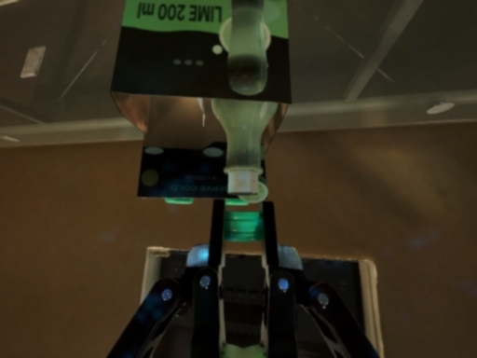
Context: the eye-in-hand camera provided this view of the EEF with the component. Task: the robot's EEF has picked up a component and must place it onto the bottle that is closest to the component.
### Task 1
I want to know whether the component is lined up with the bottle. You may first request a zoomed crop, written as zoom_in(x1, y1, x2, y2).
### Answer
zoom_in(210, 160, 310, 260)
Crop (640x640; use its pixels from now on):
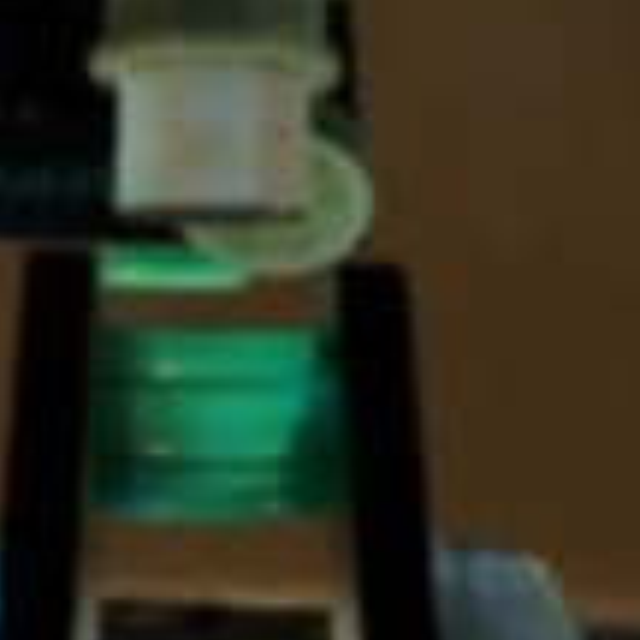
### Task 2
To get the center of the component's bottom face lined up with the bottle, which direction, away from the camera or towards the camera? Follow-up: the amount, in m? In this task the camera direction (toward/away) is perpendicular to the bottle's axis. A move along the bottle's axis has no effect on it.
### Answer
Can't tell exactly from this view: probably between 0.0170 m towards and 0.0040 m away. A closer look or another angle would help.
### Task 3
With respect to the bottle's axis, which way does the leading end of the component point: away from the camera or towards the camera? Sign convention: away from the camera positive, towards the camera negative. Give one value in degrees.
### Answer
-1
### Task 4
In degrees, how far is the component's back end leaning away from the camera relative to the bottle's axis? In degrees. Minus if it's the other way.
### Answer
1
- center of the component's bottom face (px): [213, 330]
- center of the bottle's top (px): [211, 215]
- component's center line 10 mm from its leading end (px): [212, 433]
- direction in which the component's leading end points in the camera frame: [0.01, -0.98, 0.19]
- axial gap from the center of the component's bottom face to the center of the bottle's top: 0.0116 m
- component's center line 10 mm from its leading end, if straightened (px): [211, 433]
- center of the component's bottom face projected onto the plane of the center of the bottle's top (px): [215, 215]
